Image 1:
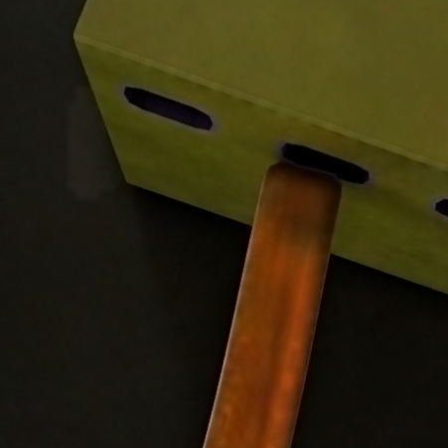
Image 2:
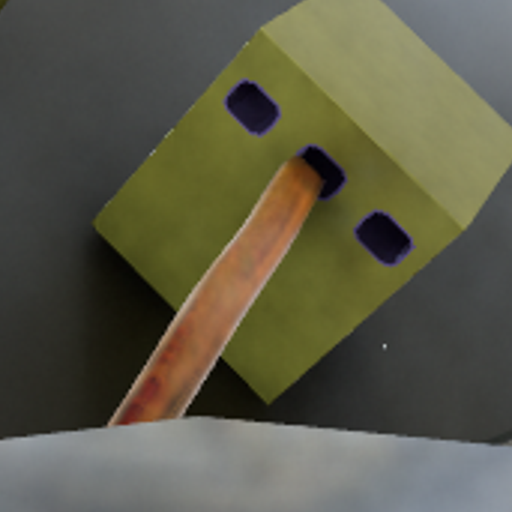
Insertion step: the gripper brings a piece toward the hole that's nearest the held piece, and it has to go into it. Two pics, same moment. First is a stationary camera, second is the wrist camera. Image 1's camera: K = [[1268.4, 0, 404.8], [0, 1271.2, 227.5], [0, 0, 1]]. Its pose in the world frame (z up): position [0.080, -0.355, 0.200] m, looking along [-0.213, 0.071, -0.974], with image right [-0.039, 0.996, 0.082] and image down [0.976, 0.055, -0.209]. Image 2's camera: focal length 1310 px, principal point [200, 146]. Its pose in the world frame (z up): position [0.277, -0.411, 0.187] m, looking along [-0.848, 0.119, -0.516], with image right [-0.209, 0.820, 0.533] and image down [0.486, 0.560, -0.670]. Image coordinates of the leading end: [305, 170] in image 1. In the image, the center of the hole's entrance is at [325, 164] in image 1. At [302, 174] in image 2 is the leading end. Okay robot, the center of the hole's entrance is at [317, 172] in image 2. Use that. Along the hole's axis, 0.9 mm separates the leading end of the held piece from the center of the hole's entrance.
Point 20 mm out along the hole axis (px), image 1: [269, 323]
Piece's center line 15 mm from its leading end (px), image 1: [278, 290]
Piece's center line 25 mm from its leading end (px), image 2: [270, 223]
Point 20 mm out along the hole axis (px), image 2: [282, 206]
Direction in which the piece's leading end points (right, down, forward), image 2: [0.32, -0.36, 0.88]
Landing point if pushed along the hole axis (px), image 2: [303, 173]
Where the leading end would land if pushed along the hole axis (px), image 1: [308, 163]
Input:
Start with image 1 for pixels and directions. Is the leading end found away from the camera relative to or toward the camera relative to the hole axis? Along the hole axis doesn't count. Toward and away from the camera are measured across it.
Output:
Away
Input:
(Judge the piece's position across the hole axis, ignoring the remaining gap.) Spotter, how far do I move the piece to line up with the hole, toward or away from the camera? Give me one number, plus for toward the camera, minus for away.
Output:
+3 mm
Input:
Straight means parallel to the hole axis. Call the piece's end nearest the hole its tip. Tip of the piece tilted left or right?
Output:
Left
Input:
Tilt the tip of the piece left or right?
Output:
Right
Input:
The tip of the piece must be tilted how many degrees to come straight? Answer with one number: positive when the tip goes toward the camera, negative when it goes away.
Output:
+3°
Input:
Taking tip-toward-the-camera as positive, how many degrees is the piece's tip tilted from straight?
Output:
-3 degrees
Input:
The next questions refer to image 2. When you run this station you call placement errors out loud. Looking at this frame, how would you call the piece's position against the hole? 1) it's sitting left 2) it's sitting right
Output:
1
